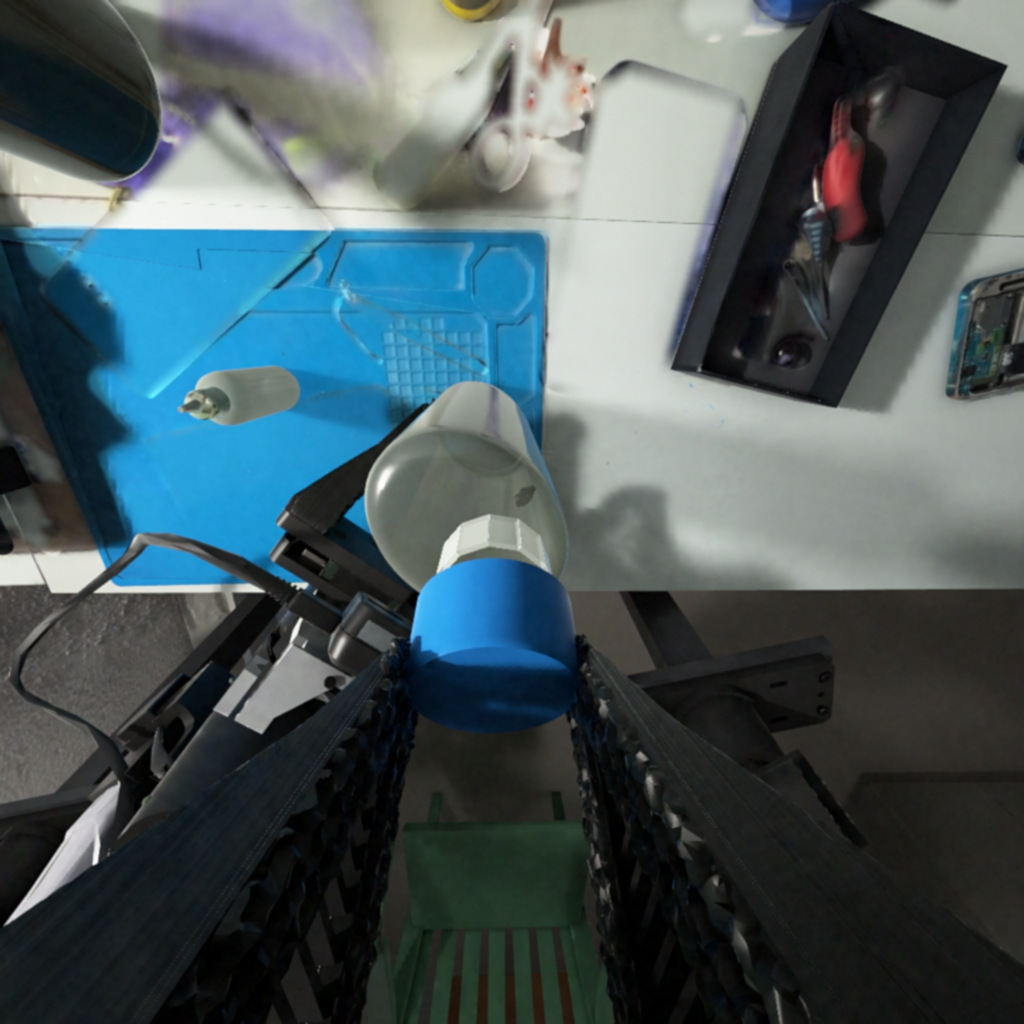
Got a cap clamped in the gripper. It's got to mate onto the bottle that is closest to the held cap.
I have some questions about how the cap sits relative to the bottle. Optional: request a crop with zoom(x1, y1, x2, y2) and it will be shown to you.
zoom(370, 500, 630, 760)
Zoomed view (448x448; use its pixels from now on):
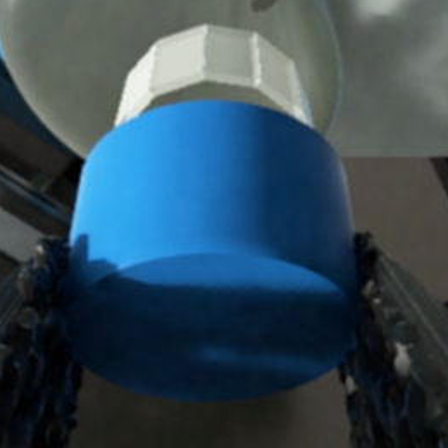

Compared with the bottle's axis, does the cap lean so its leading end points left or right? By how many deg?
0°
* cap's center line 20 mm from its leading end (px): [213, 325]
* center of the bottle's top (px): [214, 166]
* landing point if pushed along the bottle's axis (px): [214, 166]

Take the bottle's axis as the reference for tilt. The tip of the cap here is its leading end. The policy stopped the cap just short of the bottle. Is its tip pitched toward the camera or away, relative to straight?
Its tip is pitched toward the camera.

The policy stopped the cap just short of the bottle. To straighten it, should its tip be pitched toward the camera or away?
Its tip should be pitched away from the camera.
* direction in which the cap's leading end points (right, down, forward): [-0.03, -0.64, 0.77]
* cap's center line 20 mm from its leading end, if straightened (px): [213, 292]
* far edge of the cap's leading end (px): [213, 266]

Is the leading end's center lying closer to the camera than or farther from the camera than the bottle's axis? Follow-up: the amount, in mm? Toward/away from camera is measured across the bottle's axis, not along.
0.0 mm

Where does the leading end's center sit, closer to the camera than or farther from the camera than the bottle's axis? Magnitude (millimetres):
0.0 mm
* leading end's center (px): [214, 192]
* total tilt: 17°
